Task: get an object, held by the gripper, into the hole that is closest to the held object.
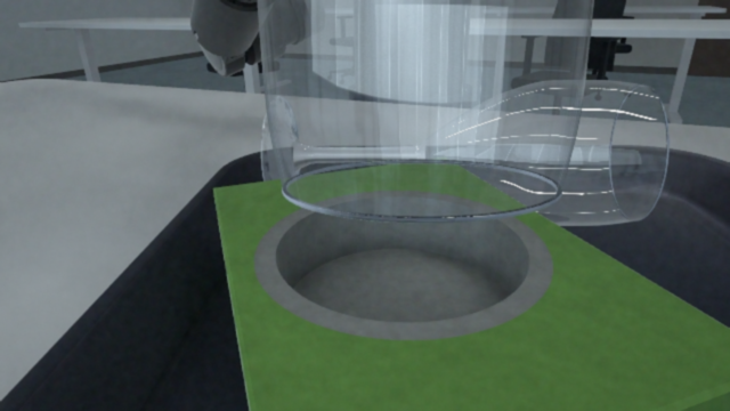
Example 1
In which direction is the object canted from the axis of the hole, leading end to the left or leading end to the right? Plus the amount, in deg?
Right, 1 deg
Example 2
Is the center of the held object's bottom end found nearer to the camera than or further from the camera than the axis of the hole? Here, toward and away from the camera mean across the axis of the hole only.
Nearer
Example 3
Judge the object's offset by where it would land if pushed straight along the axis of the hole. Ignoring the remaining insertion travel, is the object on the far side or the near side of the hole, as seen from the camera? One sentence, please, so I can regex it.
It is on the near side.
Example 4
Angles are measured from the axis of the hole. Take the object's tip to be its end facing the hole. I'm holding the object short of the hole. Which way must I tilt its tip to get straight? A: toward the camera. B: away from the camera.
B
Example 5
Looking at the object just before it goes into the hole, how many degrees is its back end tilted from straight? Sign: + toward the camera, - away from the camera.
-9°
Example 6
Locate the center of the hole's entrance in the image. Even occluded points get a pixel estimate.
(400, 244)
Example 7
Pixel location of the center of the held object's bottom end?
(417, 186)
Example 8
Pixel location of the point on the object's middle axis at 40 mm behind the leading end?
(420, 26)
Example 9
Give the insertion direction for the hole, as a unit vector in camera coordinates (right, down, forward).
[0.02, 0.91, 0.41]
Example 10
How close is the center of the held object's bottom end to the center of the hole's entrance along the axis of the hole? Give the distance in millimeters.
27 mm
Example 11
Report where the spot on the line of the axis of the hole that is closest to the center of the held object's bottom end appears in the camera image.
(401, 164)
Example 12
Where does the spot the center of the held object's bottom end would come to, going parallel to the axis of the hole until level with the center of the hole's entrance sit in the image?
(414, 273)
